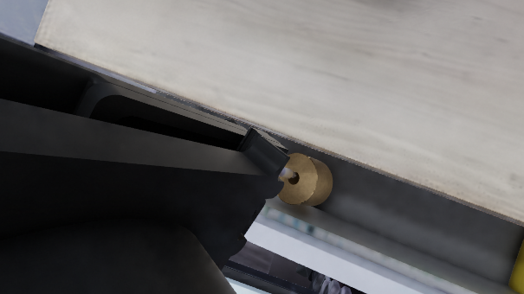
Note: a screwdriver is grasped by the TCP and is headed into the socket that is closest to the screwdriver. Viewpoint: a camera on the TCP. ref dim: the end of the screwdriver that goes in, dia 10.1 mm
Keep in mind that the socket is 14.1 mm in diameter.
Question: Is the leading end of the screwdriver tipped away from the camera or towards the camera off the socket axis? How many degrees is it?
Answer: 0°
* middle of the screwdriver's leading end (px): (295, 175)
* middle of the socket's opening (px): (293, 178)
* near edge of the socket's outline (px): (299, 179)
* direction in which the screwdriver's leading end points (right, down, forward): [0.58, 0.24, 0.78]
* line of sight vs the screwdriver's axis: 32°
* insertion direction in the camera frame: [0.59, 0.24, 0.77]
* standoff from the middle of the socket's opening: 0.4 mm
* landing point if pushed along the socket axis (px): (295, 175)
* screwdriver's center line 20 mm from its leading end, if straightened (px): (285, 172)
